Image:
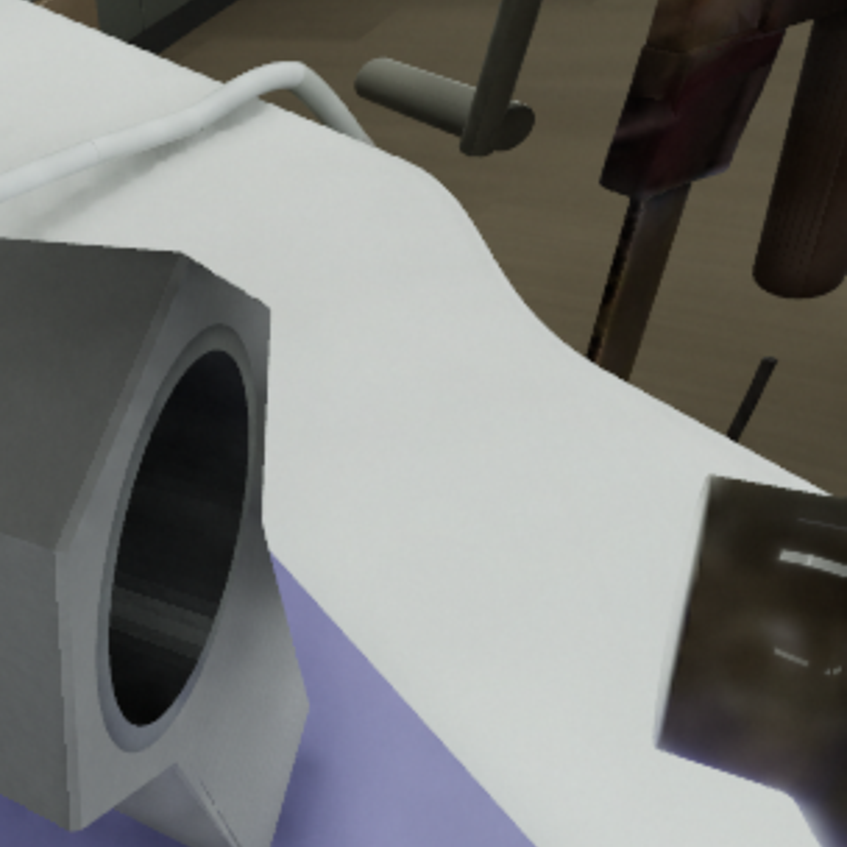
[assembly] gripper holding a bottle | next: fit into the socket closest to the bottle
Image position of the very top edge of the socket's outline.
x=228, y=353
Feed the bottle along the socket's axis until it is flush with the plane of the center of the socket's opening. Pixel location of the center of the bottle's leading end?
x=201, y=490
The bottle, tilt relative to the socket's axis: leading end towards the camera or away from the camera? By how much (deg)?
2° away
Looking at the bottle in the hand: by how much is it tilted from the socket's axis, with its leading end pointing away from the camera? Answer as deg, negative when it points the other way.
2
